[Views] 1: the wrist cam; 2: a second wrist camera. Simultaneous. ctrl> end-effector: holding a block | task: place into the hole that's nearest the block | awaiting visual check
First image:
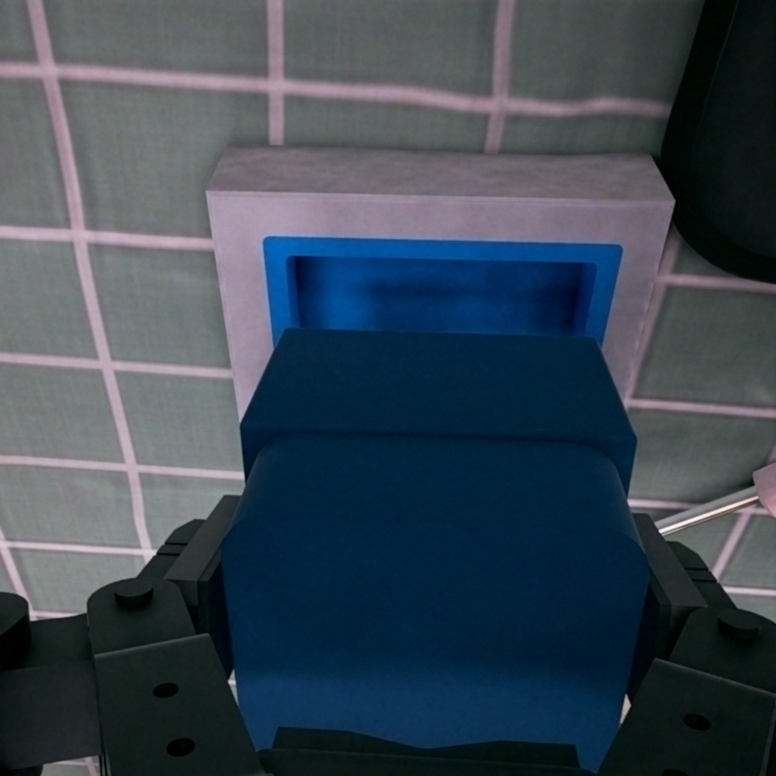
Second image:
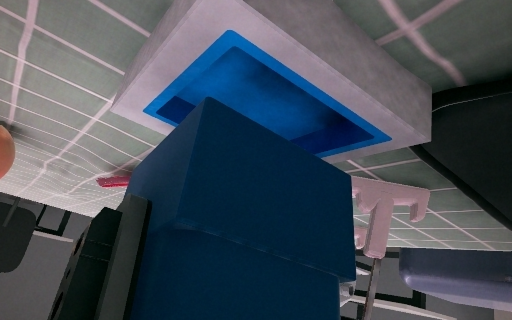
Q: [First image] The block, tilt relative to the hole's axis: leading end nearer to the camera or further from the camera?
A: Further

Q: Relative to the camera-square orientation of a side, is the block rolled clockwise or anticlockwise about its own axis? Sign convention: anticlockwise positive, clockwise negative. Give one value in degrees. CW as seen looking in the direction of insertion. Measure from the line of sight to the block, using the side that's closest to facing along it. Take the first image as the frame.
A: 0

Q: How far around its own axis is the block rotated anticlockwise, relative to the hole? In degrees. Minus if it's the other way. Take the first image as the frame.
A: 1

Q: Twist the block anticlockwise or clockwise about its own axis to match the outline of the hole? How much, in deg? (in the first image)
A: 1° clockwise

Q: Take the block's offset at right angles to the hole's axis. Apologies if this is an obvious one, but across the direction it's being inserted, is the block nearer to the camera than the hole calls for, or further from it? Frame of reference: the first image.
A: further

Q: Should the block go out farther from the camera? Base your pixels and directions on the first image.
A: No
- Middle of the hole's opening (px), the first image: [434, 381]
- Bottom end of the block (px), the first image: [433, 465]
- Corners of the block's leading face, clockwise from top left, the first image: [281, 326], [599, 336], [564, 584], [296, 571]
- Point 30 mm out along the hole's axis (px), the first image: [435, 474]
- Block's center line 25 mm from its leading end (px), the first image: [431, 537]
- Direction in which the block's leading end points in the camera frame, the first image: [0.07, -0.46, 0.88]
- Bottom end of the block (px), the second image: [236, 173]
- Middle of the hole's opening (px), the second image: [257, 124]
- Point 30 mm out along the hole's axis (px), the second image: [241, 195]
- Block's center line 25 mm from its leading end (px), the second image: [226, 233]
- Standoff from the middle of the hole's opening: 19.8 mm
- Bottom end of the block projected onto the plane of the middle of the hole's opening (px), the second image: [246, 129]
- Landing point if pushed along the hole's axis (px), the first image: [432, 405]

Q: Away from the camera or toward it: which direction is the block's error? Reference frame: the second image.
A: Away from the camera.

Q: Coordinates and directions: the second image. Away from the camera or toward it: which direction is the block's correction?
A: Toward the camera.

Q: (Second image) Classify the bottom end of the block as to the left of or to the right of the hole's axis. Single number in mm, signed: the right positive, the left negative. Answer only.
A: -3.8

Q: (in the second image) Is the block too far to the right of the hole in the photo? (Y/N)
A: N
